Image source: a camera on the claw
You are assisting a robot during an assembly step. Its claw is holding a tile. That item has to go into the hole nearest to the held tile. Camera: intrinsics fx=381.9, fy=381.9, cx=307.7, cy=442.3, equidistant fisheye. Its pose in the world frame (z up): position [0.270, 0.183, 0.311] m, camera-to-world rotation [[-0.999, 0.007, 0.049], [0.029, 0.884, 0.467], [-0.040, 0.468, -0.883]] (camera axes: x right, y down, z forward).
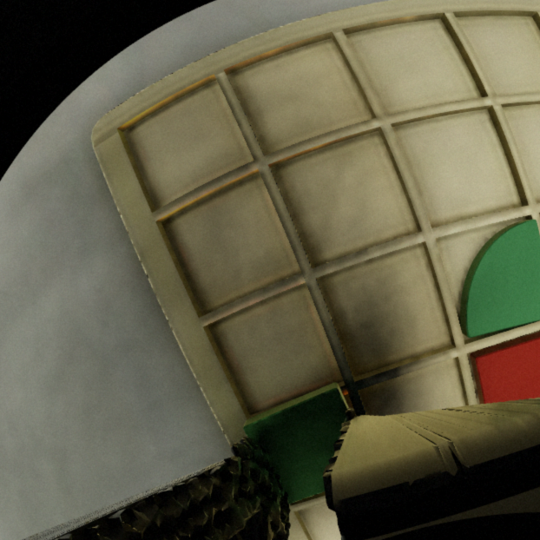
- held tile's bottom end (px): (311, 442)
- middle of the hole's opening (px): (317, 454)
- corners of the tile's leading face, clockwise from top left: (245, 419), (336, 380), (374, 464), (289, 495)
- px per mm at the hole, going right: 3.7
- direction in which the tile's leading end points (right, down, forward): [0.05, -0.46, 0.88]
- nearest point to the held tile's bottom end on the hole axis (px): (317, 457)
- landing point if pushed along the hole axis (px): (311, 440)
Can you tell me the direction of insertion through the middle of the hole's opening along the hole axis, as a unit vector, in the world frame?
[0.00, 0.00, -1.00]
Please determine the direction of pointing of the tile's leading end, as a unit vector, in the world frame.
[-0.01, 0.00, -1.00]
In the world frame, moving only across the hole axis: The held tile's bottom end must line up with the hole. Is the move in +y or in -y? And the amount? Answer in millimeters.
4.5 mm +y
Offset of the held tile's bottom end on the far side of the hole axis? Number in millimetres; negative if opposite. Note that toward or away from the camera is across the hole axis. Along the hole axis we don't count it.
-4.3
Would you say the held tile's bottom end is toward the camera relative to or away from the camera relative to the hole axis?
toward
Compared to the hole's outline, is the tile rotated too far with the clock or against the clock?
against
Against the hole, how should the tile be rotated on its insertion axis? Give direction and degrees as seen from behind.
Clockwise 4°
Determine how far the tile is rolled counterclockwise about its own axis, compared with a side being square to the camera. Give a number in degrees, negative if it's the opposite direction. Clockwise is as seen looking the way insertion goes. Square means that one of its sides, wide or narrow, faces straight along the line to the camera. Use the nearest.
30
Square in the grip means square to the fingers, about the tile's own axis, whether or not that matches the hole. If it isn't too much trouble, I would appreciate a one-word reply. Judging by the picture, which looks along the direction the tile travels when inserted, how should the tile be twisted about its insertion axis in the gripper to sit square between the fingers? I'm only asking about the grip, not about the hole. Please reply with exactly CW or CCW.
CW
